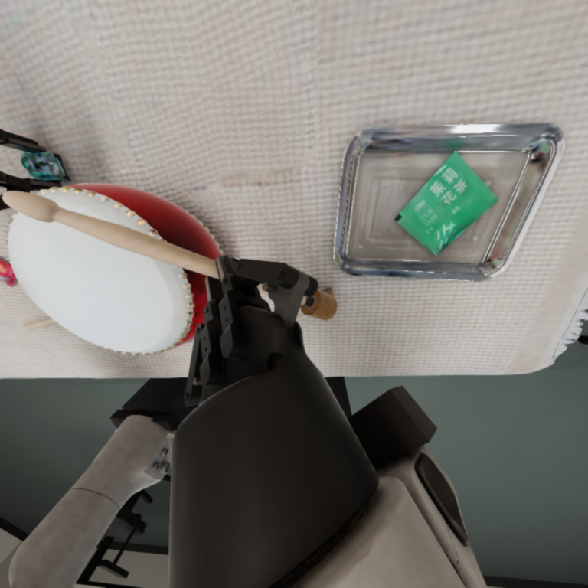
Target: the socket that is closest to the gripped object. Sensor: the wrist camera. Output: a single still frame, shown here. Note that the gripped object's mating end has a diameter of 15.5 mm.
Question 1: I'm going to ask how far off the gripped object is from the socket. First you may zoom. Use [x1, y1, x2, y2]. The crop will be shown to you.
[260, 260, 360, 360]
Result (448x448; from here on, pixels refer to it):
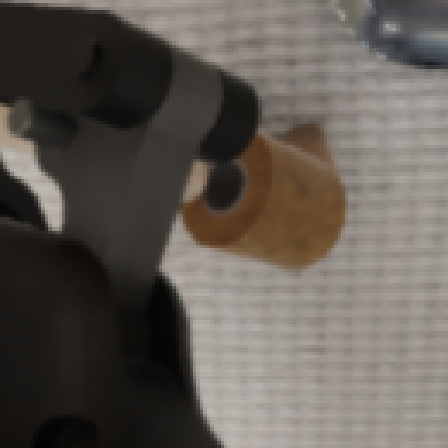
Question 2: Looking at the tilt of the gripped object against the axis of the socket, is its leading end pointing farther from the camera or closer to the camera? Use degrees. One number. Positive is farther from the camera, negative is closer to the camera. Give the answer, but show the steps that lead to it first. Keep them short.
If it were straight, the gripped object would be seen about 46° from end-on
It's seen about 44° from end-on
Its rear end leans 46 - 44 = 2° closer to the camera, so its leading end points farther from the camera
=> 2
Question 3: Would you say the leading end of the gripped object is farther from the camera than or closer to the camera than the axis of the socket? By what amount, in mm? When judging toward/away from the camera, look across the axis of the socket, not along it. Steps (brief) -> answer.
Leading end at (191, 179), socket at (223, 185)
Gap along the axis ≈ 15.9 mm
Pushed straight in, it lands at (225, 191)
Its miss has a component of 3.8 px closer to the camera
Scale that way ≈ 2.21 px/mm
Offset = 3.8 / 2.21 = 1.7 mm
=> 1.7 mm closer
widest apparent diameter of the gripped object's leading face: 47 px
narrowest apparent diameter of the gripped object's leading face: 34 px
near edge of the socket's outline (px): (241, 192)
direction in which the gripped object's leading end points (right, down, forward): [0.69, 0.25, 0.68]
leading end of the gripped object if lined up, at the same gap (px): (190, 173)
